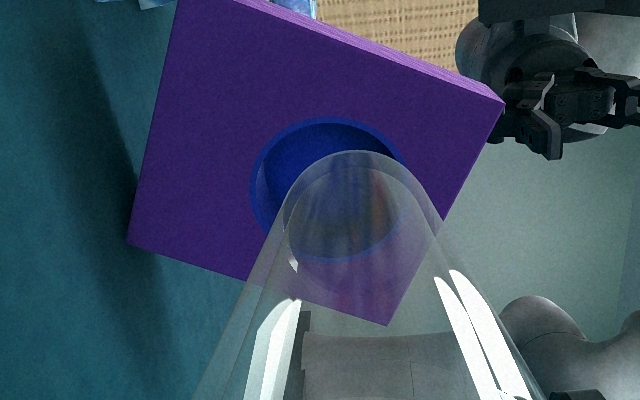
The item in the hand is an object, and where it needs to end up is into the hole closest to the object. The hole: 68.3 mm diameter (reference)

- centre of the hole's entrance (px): (329, 194)
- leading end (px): (355, 222)
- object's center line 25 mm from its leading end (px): (356, 240)
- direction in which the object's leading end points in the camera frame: [0.05, -0.26, 0.96]
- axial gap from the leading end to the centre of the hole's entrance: 9 mm
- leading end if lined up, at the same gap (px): (329, 202)
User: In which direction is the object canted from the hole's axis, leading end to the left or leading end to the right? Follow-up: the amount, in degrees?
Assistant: 1 degree right
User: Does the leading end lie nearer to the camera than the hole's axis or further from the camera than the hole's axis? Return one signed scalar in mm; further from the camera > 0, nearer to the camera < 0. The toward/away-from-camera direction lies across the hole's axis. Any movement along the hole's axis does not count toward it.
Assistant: 9
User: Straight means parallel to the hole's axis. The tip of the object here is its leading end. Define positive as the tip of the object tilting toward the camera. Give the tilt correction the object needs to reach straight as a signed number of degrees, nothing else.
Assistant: 11
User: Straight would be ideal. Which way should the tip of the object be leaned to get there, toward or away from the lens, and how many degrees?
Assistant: Toward the lens, 11°
